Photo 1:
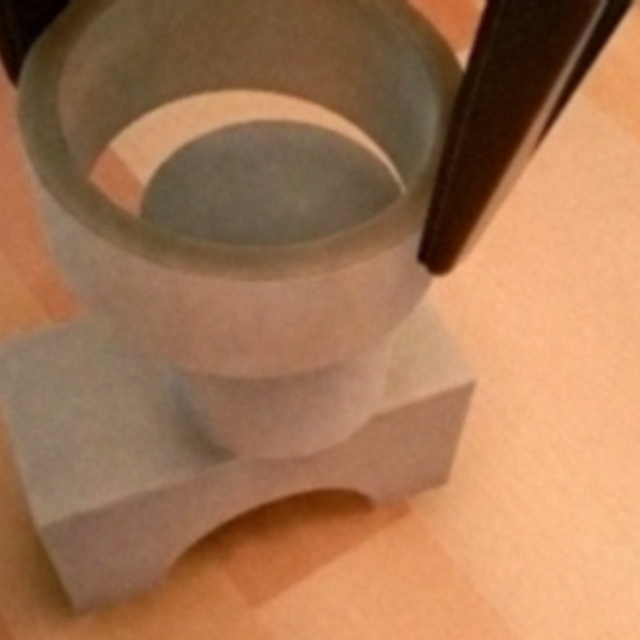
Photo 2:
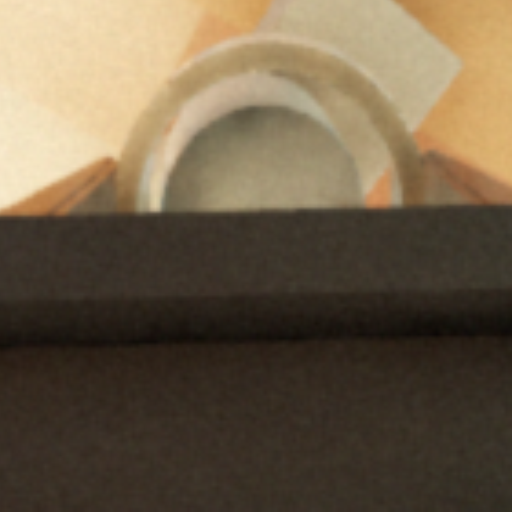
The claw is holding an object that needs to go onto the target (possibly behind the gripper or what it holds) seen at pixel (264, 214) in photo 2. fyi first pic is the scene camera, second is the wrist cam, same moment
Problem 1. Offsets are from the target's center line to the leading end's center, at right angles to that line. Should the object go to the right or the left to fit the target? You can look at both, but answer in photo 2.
It should go to the left.
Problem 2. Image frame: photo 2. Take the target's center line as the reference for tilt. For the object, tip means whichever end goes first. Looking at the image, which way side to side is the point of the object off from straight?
Right
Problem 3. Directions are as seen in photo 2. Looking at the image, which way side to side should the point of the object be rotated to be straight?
Left
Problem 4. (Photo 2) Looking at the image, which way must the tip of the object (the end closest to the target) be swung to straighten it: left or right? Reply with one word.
left
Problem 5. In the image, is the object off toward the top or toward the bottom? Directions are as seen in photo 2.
Top
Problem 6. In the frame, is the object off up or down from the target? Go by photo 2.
up
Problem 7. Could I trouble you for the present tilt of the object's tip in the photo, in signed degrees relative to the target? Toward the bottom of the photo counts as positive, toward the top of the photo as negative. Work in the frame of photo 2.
+2.8°
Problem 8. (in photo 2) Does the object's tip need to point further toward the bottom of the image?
No
